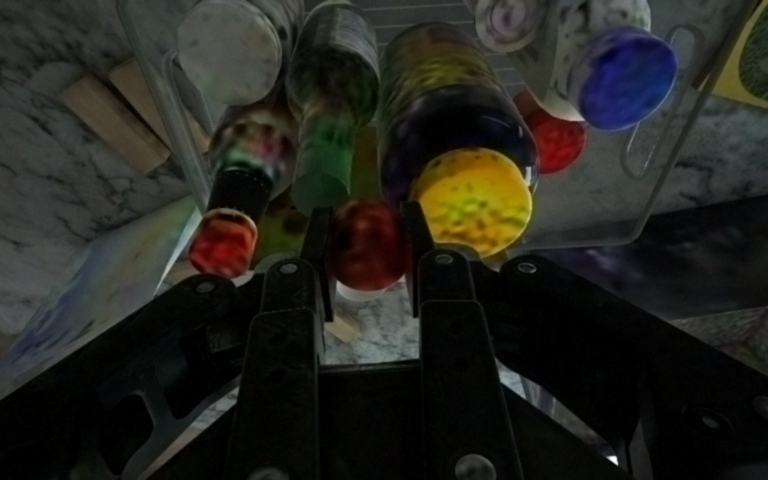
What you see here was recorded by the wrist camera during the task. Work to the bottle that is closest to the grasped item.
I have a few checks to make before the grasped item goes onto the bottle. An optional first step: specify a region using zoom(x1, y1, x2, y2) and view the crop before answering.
zoom(260, 100, 520, 360)
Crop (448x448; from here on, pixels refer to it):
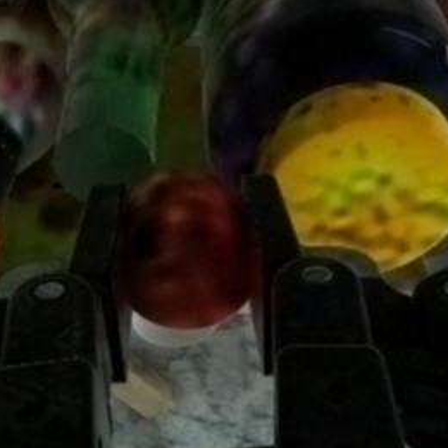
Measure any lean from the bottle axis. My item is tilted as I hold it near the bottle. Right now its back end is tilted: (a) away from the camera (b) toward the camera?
b
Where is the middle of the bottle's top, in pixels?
(103, 167)
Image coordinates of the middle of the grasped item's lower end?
(184, 221)
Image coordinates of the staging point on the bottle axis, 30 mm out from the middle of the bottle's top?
(91, 266)
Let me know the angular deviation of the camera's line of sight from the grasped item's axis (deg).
36°
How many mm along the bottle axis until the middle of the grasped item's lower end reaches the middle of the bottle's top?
16 mm
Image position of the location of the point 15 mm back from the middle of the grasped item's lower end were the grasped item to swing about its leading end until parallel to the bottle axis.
(184, 275)
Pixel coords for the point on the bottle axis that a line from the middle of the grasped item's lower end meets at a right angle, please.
(97, 217)
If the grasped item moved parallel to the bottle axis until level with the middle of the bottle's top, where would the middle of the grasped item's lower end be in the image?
(183, 171)
